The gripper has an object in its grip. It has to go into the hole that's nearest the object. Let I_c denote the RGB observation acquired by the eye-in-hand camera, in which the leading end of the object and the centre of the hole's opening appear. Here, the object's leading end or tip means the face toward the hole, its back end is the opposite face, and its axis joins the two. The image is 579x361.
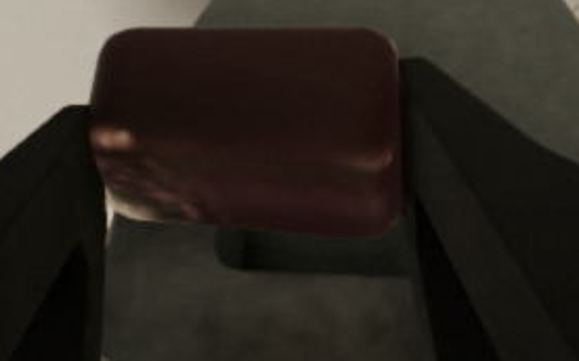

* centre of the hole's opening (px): (359, 215)
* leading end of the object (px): (257, 174)
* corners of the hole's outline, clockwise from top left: (227, 158), (507, 157), (508, 280), (209, 275)
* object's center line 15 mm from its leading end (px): (229, 116)
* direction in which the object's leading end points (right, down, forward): [0.24, 0.53, 0.81]
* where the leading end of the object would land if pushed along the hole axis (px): (280, 237)
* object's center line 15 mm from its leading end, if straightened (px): (228, 94)

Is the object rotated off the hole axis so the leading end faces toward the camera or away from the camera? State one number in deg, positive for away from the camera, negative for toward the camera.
+10

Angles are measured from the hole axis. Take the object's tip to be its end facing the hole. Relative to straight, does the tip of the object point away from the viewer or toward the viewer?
away

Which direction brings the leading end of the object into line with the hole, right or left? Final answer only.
right

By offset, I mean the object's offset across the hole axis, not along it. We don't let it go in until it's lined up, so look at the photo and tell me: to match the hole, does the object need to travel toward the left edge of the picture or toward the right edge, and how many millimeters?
Toward the right edge, 10 mm

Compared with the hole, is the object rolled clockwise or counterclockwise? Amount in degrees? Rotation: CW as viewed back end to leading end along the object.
2° clockwise

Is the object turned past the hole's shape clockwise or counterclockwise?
clockwise
